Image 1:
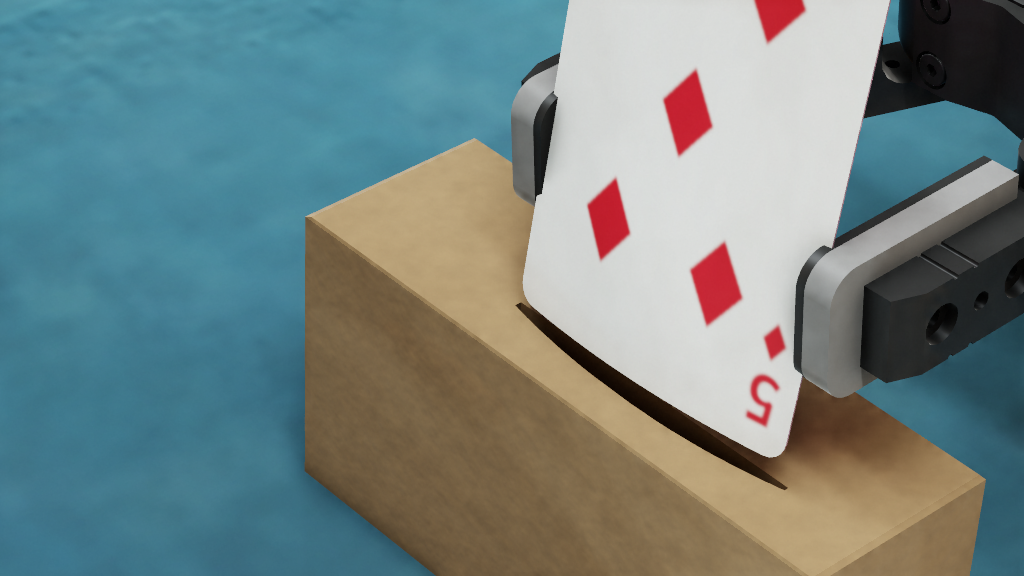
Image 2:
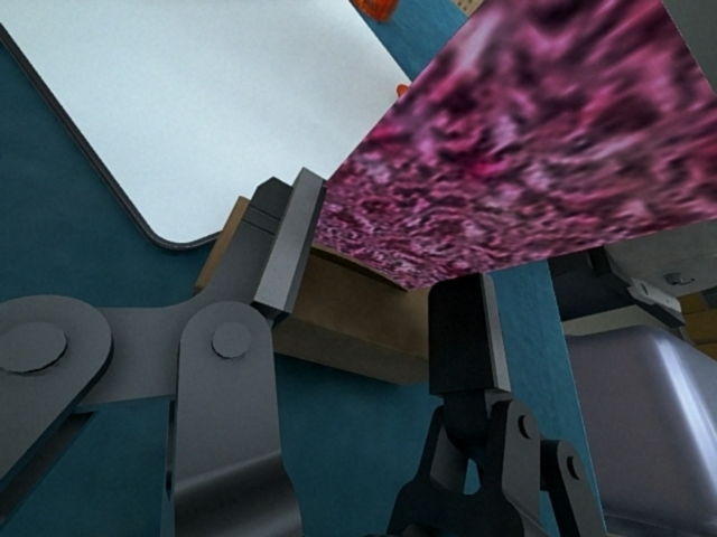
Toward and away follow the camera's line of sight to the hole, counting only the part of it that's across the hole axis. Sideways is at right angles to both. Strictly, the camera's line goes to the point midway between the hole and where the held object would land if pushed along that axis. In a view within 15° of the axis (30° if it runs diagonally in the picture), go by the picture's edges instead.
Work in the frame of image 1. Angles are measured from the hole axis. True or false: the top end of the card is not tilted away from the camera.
False
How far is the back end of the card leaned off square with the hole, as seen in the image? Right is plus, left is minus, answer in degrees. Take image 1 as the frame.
6°
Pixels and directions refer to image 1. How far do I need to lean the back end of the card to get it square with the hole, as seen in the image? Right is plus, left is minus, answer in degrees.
-6°
